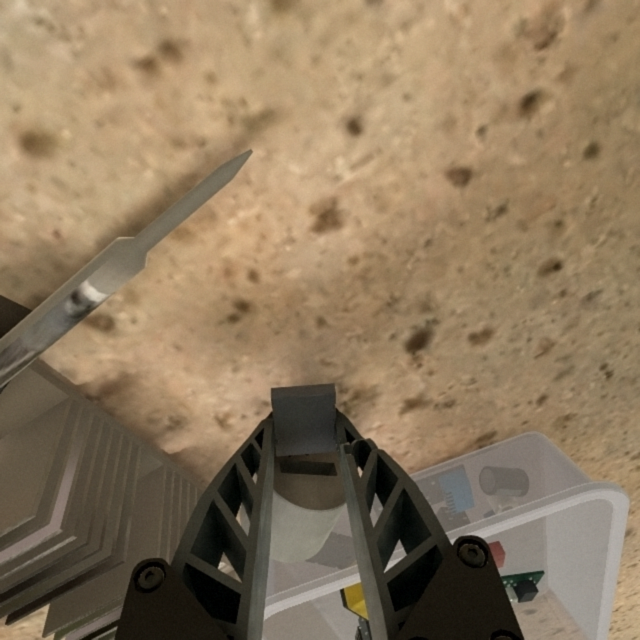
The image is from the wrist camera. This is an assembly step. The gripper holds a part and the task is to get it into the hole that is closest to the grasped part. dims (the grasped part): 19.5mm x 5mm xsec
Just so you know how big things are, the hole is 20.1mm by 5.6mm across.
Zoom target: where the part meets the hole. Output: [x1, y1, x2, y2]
[220, 390, 360, 530]
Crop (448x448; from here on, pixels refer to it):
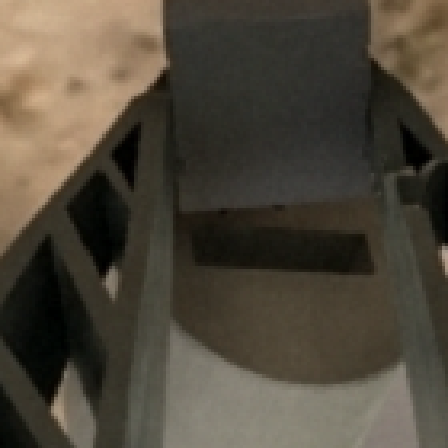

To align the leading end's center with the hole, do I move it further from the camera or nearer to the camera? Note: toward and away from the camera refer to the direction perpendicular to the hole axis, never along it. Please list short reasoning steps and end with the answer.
Leading end at (275, 207), hole at (283, 248)
Gap along the axis ≈ 3.2 mm
Pushed straight in, it lands at (266, 228)
Its miss has a component of 10.9 px further from the camera
Scale that way ≈ 7.04 px/mm
Offset = 10.9 / 7.04 = 1.5 mm
Answer: Nearer

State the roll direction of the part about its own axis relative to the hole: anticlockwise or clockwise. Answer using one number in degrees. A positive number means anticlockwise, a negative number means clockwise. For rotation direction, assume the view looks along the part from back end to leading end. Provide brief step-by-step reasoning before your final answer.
Across its leading end, its midline runs from (213, 213) to (337, 202)
Matched to the hole, that would run from (213, 218) to (336, 197)
So it's rolled about 6° clockwise
Answer: -6

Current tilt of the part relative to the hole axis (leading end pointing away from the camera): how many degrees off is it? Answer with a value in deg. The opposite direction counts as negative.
8
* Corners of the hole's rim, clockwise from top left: (188, 221), (365, 233), (377, 276), (195, 265)
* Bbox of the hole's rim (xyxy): [188, 221, 377, 276]
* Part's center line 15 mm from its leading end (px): (270, 104)
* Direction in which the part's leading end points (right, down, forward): [0.02, 0.84, 0.54]
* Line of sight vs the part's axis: 42 degrees
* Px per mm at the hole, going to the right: 9.6
